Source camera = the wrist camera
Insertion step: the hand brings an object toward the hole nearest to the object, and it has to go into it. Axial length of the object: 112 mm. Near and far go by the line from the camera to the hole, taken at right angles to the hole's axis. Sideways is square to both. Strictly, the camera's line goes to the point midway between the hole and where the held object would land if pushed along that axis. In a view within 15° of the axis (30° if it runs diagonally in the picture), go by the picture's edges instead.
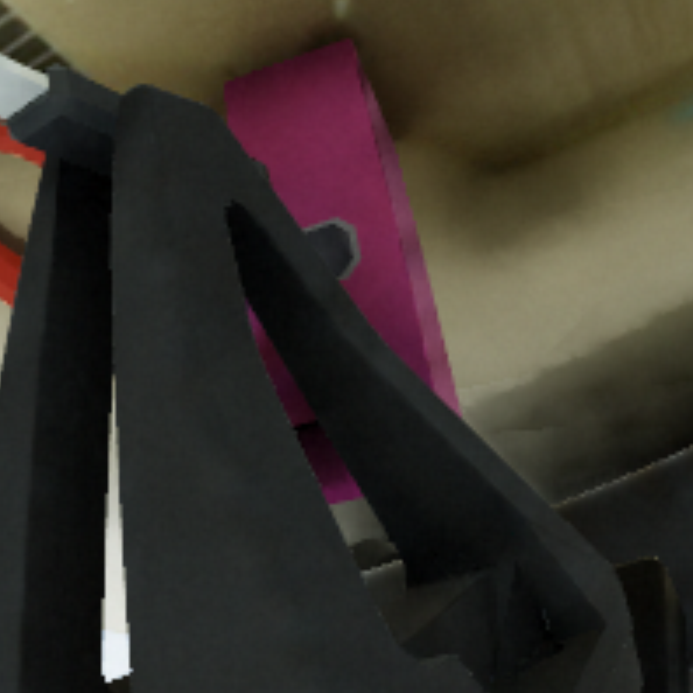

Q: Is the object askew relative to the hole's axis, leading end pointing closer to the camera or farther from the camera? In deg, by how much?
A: 11° farther
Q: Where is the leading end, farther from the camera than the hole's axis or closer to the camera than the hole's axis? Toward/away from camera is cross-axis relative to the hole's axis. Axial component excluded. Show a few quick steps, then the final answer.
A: Leading end at (247, 193), hole at (311, 256)
Gap along the axis ≈ 20.3 mm
Pushed straight in, it lands at (299, 272)
Its miss has a component of 7.1 px closer to the camera
Scale that way ≈ 5.25 px/mm
Offset = 7.1 / 5.25 = 1.4 mm
=> Closer
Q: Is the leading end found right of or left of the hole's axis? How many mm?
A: 2.8 mm left
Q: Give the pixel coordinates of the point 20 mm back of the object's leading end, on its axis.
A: (145, 149)
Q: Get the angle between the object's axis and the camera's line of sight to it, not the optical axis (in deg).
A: 39
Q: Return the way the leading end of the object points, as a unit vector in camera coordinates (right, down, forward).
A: [0.57, 0.26, 0.78]
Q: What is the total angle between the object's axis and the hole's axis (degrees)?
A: 23
